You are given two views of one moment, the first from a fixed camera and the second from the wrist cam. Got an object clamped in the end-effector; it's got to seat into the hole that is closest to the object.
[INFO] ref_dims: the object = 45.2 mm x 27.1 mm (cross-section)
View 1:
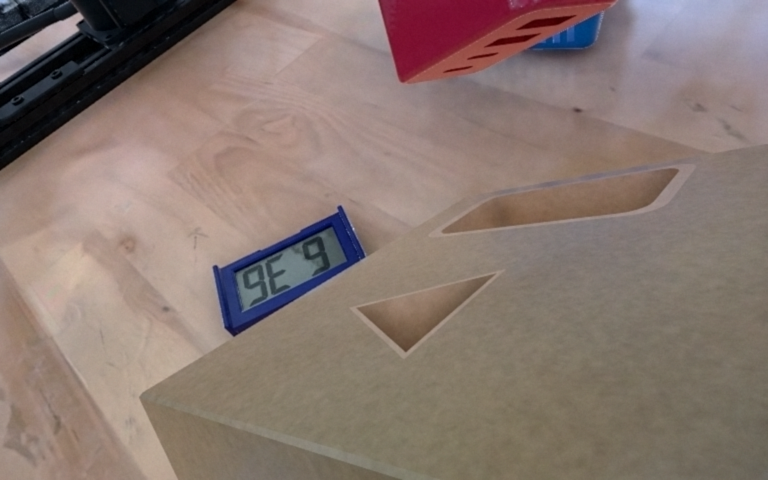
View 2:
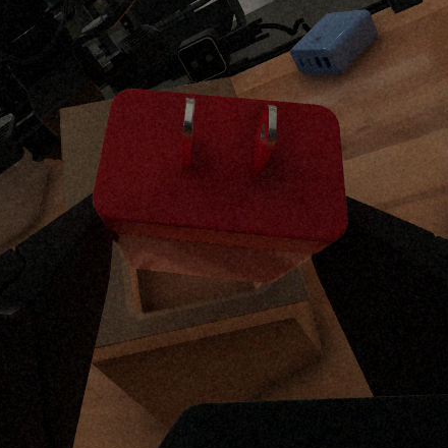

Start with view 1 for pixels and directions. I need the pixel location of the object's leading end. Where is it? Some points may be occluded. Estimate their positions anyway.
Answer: (497, 48)
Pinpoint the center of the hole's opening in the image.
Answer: (552, 202)
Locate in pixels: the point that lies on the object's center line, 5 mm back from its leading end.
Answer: (491, 25)
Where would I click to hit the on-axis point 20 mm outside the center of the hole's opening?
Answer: (528, 113)
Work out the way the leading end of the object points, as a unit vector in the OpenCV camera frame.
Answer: [0.26, 0.96, 0.10]
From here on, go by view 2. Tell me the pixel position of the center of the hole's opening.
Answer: (192, 260)
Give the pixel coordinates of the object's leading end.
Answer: (204, 228)
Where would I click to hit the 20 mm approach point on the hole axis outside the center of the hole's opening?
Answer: (191, 242)
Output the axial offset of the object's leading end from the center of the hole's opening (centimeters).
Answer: 3.50 cm
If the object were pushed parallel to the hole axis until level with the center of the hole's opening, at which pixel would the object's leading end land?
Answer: (204, 262)
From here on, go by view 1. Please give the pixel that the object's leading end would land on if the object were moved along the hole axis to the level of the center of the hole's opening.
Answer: (538, 202)
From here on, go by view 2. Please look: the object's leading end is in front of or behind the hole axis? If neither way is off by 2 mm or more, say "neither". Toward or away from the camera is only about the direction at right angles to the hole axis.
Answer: neither
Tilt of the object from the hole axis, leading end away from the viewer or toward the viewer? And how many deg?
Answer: Away, 6 degrees
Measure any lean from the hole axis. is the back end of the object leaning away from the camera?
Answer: no
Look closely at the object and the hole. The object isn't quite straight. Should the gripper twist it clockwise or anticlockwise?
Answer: anticlockwise
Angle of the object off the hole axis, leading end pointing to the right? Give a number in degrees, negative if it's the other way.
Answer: -3
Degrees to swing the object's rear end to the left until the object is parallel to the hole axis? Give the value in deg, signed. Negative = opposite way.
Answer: +3
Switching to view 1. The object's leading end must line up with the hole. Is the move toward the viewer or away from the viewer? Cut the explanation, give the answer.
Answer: Toward
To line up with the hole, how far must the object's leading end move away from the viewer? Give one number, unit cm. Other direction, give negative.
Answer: -0.33
